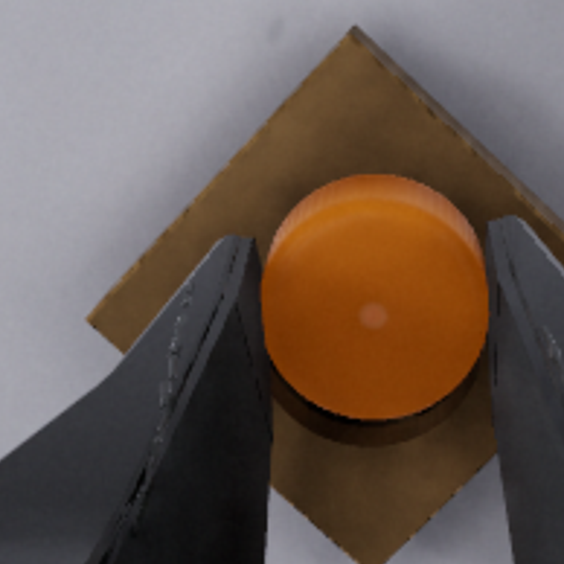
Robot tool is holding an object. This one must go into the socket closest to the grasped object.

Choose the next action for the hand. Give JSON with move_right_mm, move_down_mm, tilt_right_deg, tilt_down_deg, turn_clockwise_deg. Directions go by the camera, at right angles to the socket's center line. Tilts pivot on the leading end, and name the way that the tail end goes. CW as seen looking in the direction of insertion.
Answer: {"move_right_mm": -0.7, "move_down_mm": 6.6, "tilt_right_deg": 0, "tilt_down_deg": -4, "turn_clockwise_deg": 0}
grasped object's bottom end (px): (375, 281)
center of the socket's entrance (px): (368, 336)
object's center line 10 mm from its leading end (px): (373, 312)
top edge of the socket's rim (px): (369, 222)
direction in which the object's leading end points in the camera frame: [0.05, -0.28, 0.96]
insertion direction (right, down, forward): [0.05, -0.22, 0.98]
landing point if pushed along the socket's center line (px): (376, 271)
